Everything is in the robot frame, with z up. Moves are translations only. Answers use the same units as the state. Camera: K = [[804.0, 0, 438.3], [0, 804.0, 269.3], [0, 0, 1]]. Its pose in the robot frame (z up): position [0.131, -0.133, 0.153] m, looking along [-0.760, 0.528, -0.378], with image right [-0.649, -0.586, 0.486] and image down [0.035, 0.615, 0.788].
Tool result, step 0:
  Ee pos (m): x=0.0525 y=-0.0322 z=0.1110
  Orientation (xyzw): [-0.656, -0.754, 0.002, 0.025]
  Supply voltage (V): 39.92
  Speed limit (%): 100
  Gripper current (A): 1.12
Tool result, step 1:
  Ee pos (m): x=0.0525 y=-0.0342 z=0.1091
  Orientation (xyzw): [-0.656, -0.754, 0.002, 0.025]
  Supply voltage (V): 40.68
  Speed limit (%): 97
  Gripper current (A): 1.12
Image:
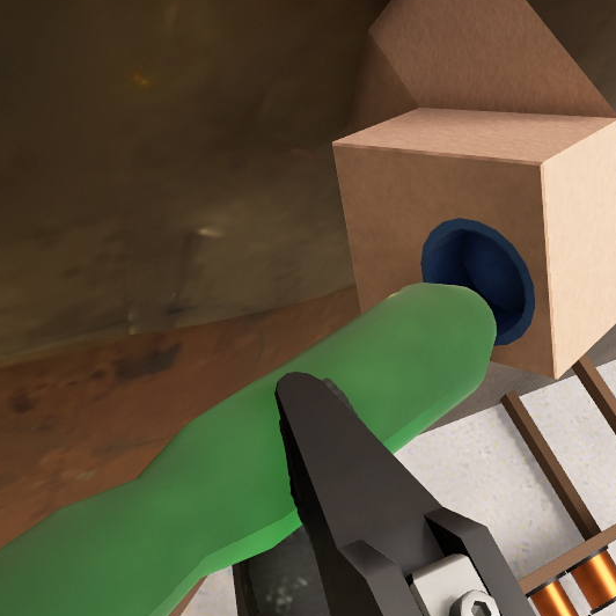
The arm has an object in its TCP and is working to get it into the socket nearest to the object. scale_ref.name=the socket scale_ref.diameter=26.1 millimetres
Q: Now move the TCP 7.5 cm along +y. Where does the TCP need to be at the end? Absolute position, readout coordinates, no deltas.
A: x=0.0525 y=0.0408 z=0.1091
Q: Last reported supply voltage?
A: 40.68 V
